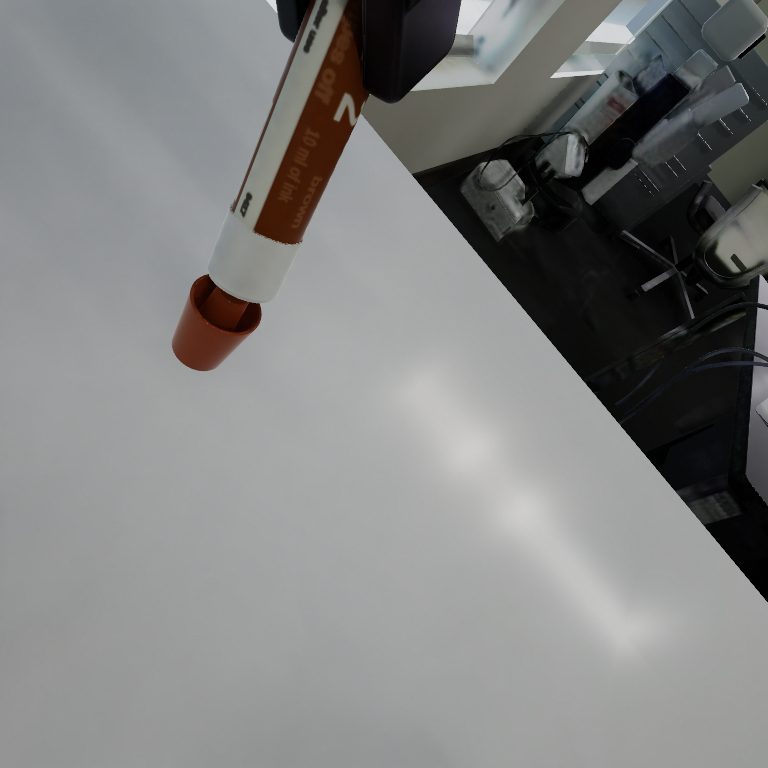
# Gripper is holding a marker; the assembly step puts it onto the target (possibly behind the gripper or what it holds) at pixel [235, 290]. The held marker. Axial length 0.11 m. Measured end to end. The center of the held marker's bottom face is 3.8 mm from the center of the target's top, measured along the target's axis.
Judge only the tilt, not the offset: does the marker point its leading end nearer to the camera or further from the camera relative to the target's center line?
nearer
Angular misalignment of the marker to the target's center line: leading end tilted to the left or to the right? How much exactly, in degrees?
right, 9°
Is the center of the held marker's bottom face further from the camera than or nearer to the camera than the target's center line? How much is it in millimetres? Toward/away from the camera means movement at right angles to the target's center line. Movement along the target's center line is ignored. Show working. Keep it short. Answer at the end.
Leading end at (242,282), target at (235,290)
Gap along the axis ≈ 3.8 mm
Pushed straight on, it lands at (236,291)
Its miss has a component of 0.0 px nearer to the camera
Scale that way ≈ 2.9 px/mm
Offset = 0.0 / 2.9 = 0.0 mm
So: 0.0 mm
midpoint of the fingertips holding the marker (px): (367,46)
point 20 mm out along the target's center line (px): (269,239)
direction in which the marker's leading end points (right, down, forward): [-0.48, 0.73, 0.50]
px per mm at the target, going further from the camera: 2.9
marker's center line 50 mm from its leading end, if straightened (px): (347,120)
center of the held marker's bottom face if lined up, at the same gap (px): (241,281)
